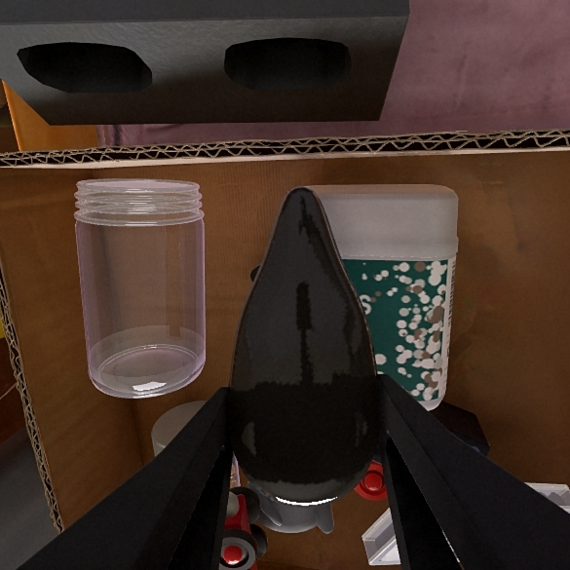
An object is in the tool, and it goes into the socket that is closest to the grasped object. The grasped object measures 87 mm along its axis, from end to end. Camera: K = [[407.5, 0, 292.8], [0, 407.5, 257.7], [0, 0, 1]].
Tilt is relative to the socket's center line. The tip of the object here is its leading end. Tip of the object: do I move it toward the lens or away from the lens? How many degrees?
Away from the lens, 11.5°

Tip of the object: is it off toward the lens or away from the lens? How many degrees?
Toward the lens, 11.5°

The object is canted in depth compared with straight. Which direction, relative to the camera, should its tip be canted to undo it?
Away from the camera

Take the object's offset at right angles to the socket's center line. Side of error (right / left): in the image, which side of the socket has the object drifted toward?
Right

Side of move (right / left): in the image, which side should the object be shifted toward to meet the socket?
Left

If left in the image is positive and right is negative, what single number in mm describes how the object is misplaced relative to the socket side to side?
-4.4 mm

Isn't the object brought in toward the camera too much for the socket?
Yes

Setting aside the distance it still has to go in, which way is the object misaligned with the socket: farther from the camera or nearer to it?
Nearer
